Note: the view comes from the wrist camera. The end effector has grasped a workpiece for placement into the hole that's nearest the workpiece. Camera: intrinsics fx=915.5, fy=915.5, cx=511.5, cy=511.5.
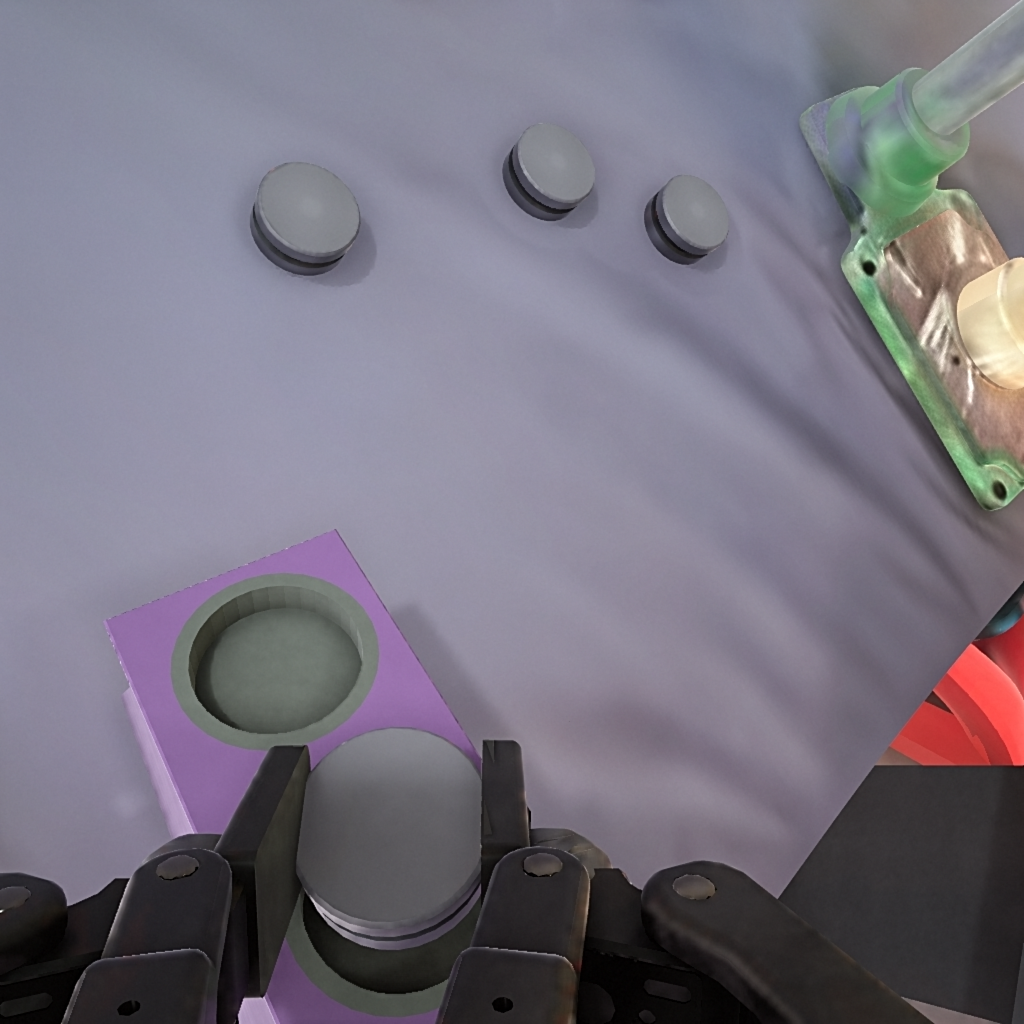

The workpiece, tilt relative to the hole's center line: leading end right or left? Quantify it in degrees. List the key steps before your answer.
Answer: Leading end at [398, 851]
10 mm back along its center line: [394, 831]
If it were straight, that would be at [400, 831]
The difference has a component of 5.9 px left
At about 5.84 px/mm, that's 5.9 / 5.84 = 1.0 mm
Its back end leans asin(1.0 / 10) = 6° that way, so its leading end points right
Answer: 6 degrees right
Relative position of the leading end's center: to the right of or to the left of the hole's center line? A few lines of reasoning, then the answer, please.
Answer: Leading end at [398, 851], hole at [400, 885]
Gap along the axis ≈ 14.2 mm
Pushed straight in, it lands at [397, 876]
Its miss has a component of 4.4 px left
Scale that way ≈ 5.24 px/mm
Offset = 4.4 / 5.24 = 0.8 mm
Answer: Left
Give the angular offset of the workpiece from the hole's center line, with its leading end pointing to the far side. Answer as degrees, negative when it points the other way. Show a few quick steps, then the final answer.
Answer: Leading end at [398, 851]
10 mm back along its center line: [394, 831]
If it were straight, that would be at [400, 831]
The difference has a component of 0.6 px to the near side
At about 5.8 px/mm, that's 0.6 / 5.8 = 0.1 mm
Its back end leans asin(0.1 / 10) = 1° that way, so its leading end points to the far side
Answer: 1
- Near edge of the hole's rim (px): [392, 994]
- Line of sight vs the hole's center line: 17 degrees
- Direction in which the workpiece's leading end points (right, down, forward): [-0.02, 0.63, 0.78]
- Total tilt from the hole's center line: 6 degrees
